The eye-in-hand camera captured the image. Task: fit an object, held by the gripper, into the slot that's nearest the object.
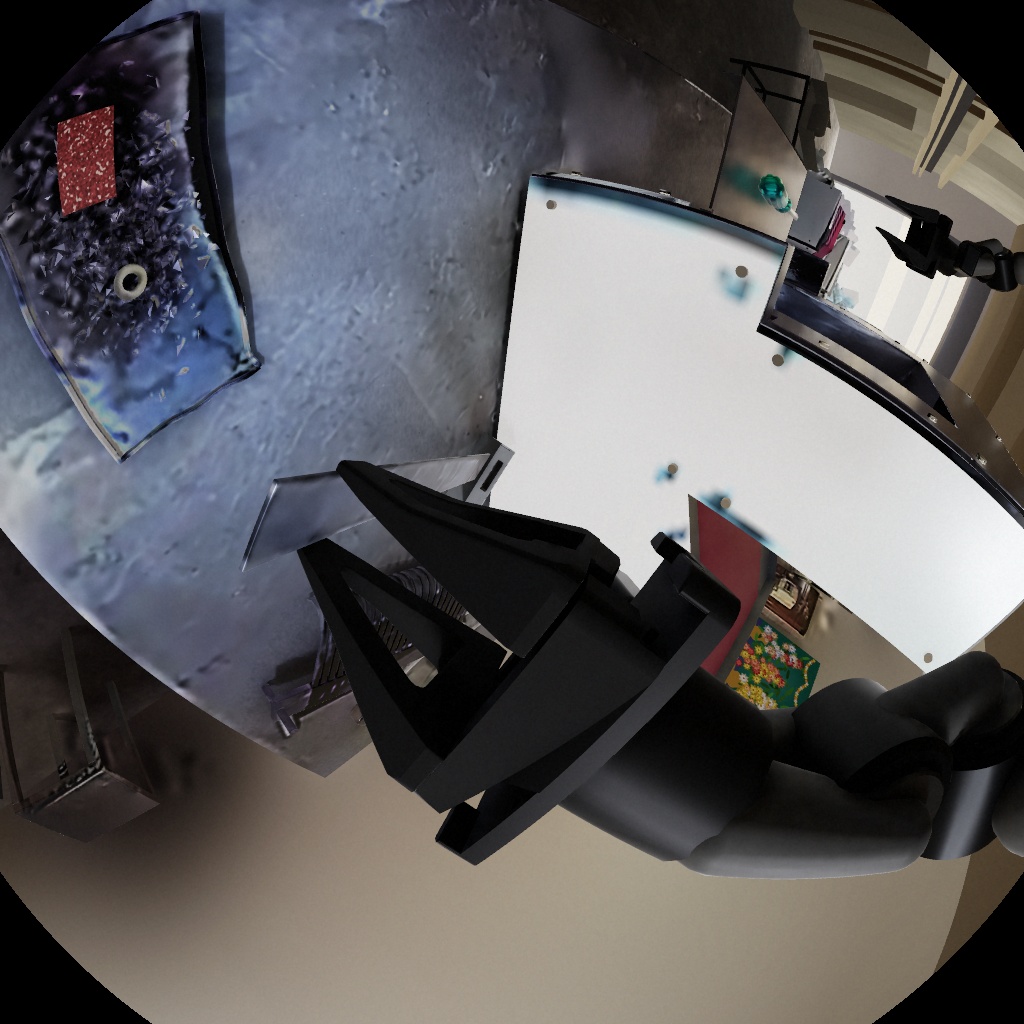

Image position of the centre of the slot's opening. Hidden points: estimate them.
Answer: [491, 475]
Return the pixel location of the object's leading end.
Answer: [481, 466]
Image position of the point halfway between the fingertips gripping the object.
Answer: [327, 504]
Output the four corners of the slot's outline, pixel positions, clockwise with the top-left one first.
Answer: [497, 459], [503, 462], [485, 492], [479, 488]
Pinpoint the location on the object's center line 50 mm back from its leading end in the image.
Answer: [470, 469]
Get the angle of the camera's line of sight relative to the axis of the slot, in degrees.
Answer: 7°
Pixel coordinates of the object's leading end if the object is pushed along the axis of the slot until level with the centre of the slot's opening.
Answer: [482, 466]
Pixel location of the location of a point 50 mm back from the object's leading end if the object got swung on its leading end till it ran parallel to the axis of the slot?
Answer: [474, 470]
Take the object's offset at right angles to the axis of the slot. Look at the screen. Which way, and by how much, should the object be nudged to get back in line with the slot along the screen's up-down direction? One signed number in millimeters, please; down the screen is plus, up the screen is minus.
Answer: +8.8 mm
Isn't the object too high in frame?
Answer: Yes
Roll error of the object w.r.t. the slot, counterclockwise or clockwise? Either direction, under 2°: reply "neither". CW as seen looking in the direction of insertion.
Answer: neither
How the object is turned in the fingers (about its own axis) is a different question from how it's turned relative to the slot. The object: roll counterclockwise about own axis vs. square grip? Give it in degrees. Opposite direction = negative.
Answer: 1
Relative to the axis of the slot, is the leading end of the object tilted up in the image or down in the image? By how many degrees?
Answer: Down, 1°
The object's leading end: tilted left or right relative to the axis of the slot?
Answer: Right
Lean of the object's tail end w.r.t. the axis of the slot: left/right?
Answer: Left
